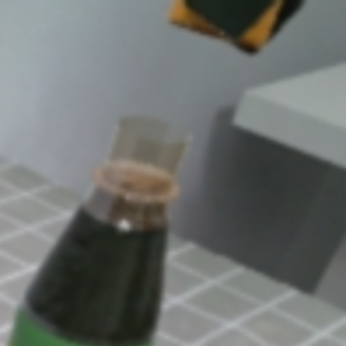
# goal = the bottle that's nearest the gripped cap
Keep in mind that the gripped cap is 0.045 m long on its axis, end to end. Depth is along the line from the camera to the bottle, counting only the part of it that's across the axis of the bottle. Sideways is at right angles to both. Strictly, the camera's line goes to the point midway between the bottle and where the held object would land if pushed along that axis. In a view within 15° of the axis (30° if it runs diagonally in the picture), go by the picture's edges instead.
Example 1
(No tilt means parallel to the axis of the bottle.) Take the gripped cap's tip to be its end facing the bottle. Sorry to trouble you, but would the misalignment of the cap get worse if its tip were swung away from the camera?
No
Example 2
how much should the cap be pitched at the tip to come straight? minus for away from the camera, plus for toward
-14°
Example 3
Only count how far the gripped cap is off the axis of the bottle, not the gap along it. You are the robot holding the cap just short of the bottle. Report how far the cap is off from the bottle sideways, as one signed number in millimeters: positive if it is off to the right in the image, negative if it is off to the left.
+7.5 mm
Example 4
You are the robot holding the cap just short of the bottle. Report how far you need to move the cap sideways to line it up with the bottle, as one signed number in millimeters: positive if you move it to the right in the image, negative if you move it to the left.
-7.5 mm
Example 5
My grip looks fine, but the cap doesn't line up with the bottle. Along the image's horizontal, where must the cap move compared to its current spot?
To the left of it.
